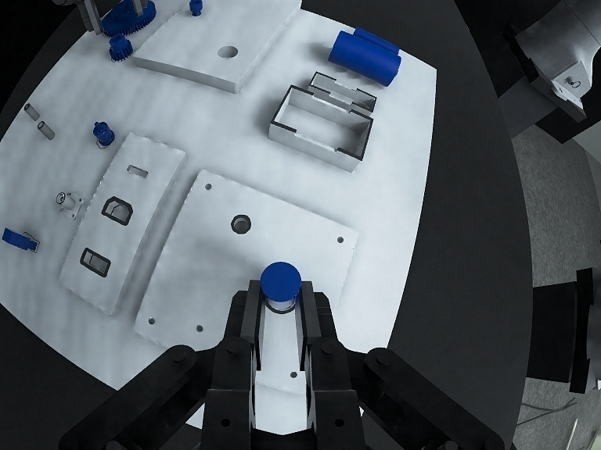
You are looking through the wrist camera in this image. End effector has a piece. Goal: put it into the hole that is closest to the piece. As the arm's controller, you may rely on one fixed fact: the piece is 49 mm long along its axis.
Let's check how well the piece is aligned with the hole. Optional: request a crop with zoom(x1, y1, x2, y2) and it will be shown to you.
zoom(230, 240, 330, 340)
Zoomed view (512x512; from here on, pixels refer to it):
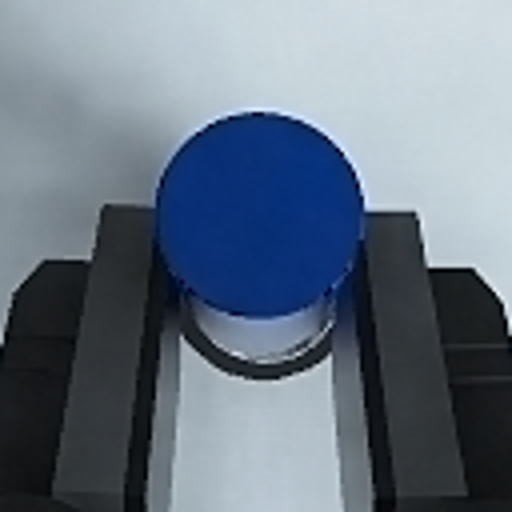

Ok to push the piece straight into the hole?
No. Swing the piece's rear end 6 degrees to the right and 6 degrees toward the bottom of the picture, pivoting on its leading end. Shift the piece 2 mm to the right. Then guide it straight in.

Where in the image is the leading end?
x=257, y=283

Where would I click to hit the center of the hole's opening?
x=265, y=287

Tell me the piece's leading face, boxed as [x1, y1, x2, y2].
[184, 211, 331, 355]

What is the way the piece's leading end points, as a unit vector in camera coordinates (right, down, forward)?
[-0.07, 0.35, 0.93]

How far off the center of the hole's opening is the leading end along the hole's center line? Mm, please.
Hard to tell when looking along the axis: probably 0 to 15 mm. A look from the side would help.

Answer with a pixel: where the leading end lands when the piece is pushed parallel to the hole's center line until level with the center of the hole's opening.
x=249, y=283
